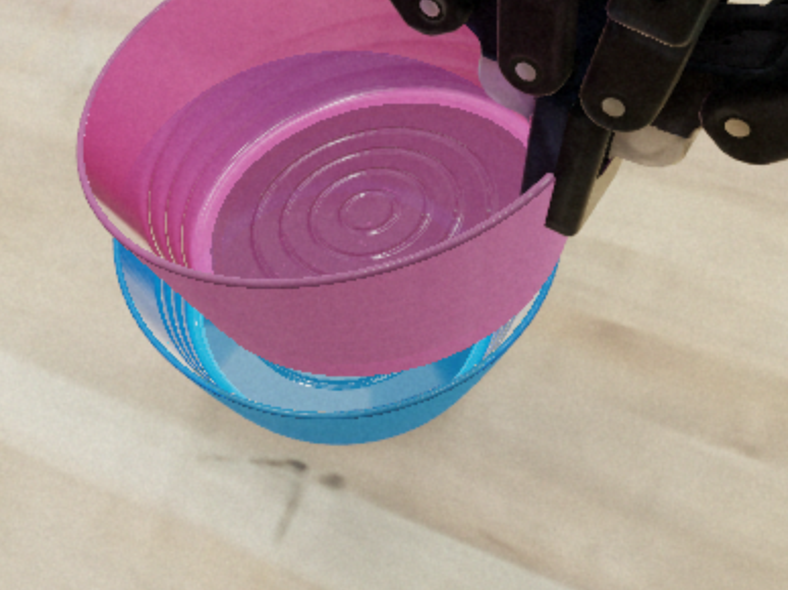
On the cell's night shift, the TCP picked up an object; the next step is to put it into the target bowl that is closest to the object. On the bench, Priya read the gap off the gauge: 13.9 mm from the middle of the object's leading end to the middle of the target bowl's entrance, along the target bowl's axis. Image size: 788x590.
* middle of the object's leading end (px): [371, 221]
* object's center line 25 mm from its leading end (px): [350, 152]
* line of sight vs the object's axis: 43°
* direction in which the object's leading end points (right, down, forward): [0.33, 0.64, 0.69]
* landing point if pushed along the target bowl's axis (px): [373, 252]
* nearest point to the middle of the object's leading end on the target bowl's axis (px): [327, 184]
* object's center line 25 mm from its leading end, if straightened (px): [369, 160]

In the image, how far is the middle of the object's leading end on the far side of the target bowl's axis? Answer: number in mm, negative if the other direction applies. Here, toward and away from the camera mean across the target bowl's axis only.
-12.8

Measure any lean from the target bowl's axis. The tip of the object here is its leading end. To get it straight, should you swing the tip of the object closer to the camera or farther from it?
farther

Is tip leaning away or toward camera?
toward

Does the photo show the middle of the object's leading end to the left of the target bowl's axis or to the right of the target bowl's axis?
right

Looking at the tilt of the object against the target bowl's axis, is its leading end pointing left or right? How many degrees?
right, 9°

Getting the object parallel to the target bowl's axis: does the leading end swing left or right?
left
